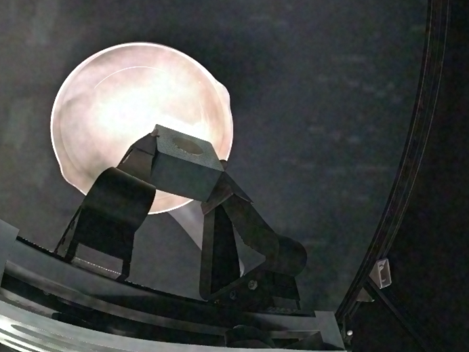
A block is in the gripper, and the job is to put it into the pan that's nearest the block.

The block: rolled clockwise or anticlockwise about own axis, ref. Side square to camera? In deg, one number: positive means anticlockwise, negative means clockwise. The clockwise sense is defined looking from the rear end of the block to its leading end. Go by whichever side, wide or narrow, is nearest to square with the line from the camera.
-33
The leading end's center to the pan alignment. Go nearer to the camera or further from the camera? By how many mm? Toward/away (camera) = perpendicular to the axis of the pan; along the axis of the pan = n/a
Nearer, 7.6 mm
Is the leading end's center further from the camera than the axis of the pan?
Yes
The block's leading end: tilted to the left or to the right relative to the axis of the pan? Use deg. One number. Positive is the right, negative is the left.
-1
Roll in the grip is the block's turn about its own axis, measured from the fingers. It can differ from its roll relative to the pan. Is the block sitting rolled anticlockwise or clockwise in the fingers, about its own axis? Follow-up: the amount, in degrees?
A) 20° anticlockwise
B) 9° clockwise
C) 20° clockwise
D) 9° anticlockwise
D
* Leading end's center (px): (177, 147)
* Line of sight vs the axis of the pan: 21°
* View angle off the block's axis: 27°
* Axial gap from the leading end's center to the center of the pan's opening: 4.2 mm
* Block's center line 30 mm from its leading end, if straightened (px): (182, 170)
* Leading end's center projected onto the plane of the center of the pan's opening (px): (176, 145)
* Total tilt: 3°
